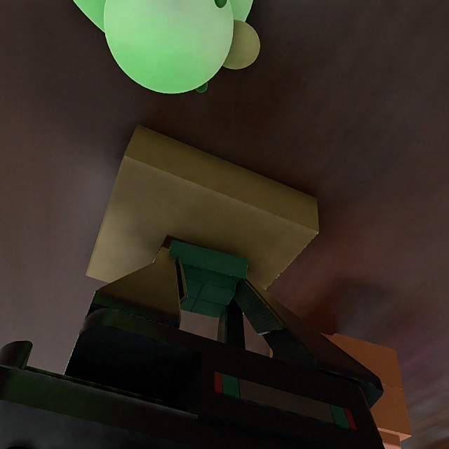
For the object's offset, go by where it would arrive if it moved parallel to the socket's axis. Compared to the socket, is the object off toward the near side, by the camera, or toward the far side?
Toward the near side, 6 mm.
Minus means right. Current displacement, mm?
-3 mm
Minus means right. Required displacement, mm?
3 mm
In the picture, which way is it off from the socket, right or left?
right
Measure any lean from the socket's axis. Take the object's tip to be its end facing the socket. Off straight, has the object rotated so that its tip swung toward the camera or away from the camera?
Toward the camera
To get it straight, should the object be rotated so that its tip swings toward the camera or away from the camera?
Away from the camera
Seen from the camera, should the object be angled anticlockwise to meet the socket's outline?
No
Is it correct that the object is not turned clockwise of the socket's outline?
Yes
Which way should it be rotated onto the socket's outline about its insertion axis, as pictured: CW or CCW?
CW
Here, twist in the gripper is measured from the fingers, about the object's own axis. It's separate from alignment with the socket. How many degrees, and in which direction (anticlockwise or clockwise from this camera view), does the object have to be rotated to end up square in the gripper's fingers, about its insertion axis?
8.4°, clockwise
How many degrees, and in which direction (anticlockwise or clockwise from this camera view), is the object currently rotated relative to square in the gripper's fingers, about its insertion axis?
8.4°, anticlockwise
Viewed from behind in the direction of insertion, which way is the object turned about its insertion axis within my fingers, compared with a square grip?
Anticlockwise
